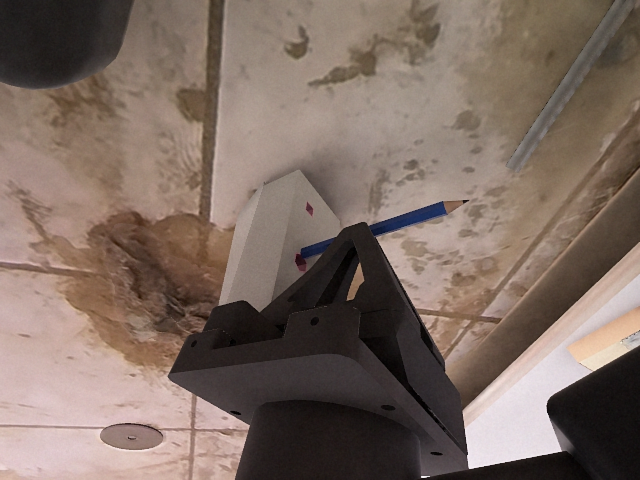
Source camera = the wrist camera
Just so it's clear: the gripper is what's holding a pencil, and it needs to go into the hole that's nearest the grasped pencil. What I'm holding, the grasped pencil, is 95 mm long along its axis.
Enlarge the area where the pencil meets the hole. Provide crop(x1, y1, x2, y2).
crop(250, 200, 350, 300)
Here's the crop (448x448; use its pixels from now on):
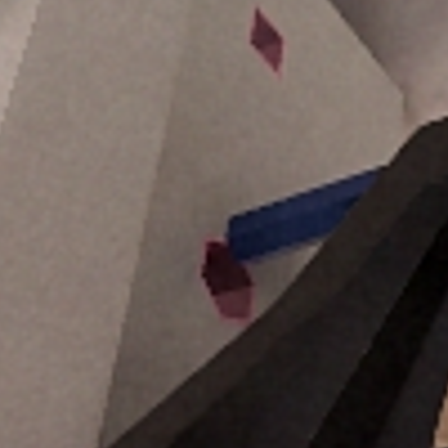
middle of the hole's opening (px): [228, 280]
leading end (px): [240, 241]
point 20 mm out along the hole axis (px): [357, 240]
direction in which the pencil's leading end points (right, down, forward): [-0.84, 0.28, 0.46]
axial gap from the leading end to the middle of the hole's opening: 1.8 mm
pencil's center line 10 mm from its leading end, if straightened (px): [303, 220]
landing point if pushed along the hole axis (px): [229, 244]

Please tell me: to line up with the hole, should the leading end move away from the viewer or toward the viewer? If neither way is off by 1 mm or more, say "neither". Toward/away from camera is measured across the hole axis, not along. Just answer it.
toward

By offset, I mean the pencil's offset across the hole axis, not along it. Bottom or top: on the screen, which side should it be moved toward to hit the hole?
bottom

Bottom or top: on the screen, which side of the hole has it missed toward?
top
